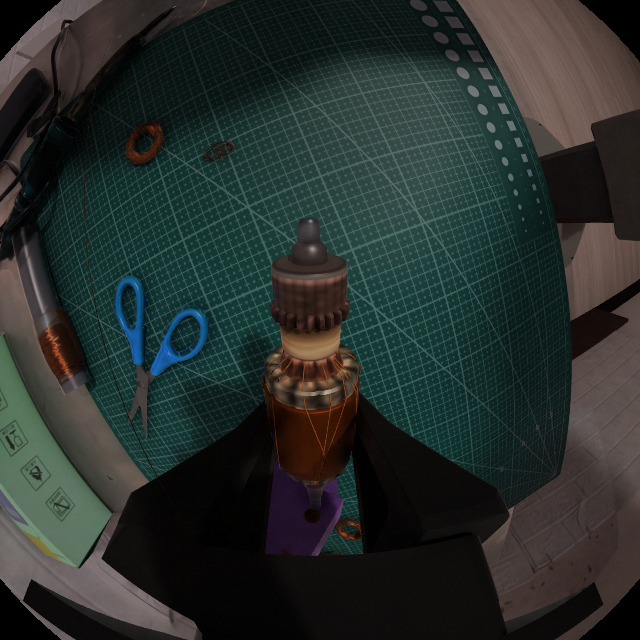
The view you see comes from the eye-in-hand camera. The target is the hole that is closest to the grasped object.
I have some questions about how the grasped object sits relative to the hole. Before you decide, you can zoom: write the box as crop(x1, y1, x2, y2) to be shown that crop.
crop(270, 450, 370, 550)
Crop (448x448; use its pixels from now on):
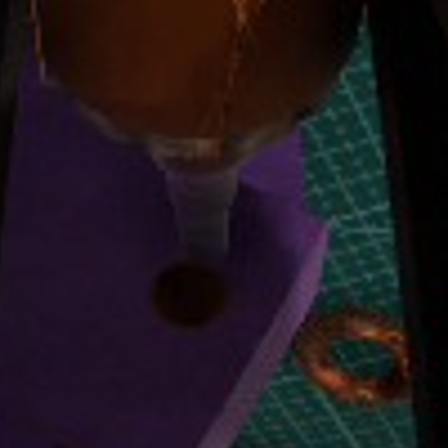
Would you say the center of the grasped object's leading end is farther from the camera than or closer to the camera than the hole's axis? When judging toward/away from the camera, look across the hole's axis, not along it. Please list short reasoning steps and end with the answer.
Leading end at [204, 244], hole at [189, 294]
Gap along the axis ≈ 3.5 mm
Pushed straight in, it lands at [204, 253]
Its miss has a component of 39.7 px farther from the camera
Scale that way ≈ 6.62 px/mm
Offset = 39.7 / 6.62 = 6.0 mm
Answer: farther
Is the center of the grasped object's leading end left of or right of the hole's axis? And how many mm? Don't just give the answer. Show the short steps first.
Leading end at [204, 244], hole at [189, 294]
Gap along the axis ≈ 3.5 mm
Pushed straight in, it lands at [204, 253]
Its miss has a component of 17.8 px right
Scale that way ≈ 7.6 px/mm
Offset = 17.8 / 7.6 = 2.3 mm
Answer: right, 2.3 mm
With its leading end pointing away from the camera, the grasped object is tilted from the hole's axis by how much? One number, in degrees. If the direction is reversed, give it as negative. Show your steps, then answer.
Leading end at [204, 244]
50 mm back along its center line: [197, 52]
If it were straight, that would be at [196, 71]
The difference has a component of 19.5 px farther from the camera
At about 8.29 px/mm, that's 19.5 / 8.29 = 2.4 mm
Its tail end leans asin(2.4 / 50) = 3° that way, so its leading end points closer to the camera
Answer: -3
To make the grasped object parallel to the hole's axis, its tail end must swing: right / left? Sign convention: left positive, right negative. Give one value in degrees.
0
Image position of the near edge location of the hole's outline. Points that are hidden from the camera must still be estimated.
[191, 325]
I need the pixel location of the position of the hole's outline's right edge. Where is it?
[225, 292]
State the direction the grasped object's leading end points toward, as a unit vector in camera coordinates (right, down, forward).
[0.00, 0.88, 0.48]
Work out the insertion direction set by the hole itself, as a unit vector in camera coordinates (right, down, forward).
[0.00, 0.85, 0.52]
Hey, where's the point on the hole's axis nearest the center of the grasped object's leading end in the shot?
[188, 285]
